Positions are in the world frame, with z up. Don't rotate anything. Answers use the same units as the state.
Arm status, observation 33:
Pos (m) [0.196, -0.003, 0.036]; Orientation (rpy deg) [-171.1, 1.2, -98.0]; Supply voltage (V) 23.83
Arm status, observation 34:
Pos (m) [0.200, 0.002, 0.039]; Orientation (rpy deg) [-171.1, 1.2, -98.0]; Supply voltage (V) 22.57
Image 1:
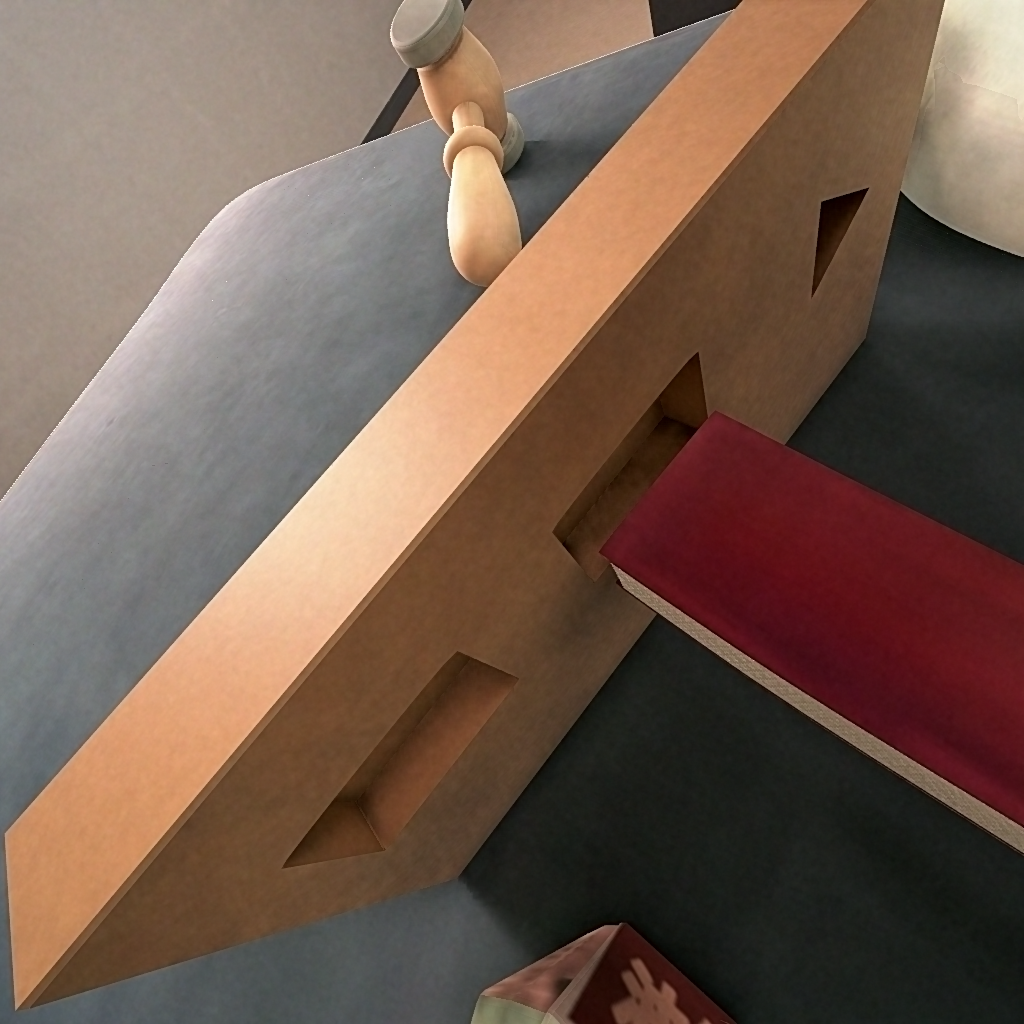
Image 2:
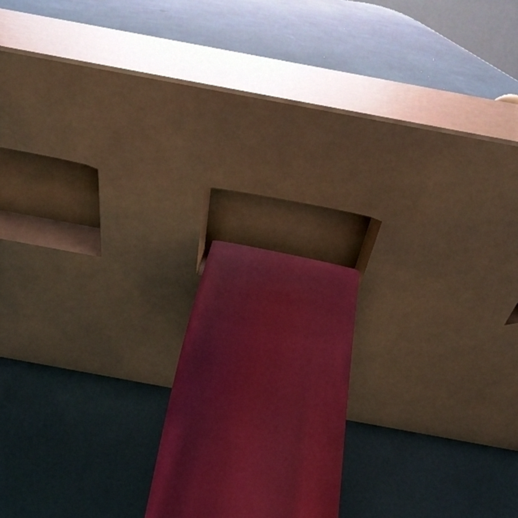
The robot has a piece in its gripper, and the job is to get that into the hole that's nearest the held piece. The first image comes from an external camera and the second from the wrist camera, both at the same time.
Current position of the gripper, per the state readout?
[0.200, 0.002, 0.039]
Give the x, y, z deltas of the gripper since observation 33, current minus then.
[0.004, 0.005, 0.003]
